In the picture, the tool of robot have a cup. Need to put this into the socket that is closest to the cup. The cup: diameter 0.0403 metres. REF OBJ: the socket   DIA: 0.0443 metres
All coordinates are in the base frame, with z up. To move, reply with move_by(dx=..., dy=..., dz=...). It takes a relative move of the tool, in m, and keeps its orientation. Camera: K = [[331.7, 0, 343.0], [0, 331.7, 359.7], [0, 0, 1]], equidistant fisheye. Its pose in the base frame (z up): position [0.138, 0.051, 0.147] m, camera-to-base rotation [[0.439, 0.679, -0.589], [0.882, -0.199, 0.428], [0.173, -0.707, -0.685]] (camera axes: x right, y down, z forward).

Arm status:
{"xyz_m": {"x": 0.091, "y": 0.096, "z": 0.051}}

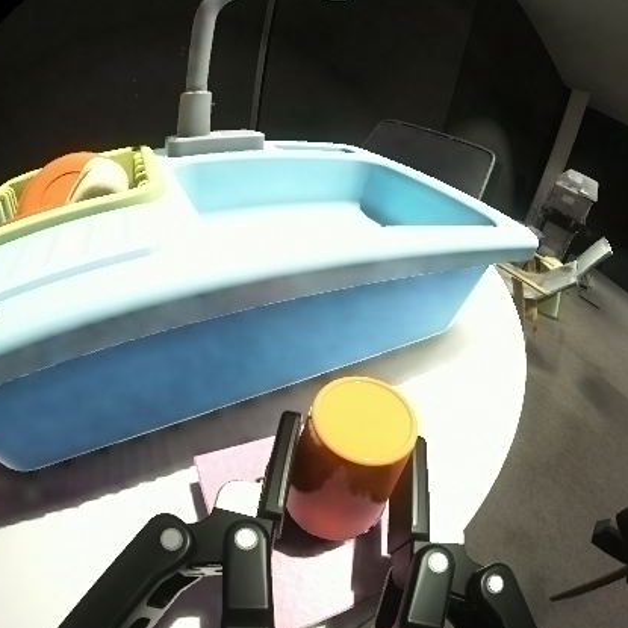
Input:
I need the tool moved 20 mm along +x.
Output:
move_by(dx=0.020, dy=0.000, dz=0.000)

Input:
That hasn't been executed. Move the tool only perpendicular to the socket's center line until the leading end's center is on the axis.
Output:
move_by(dx=-0.002, dy=0.001, dz=0.000)
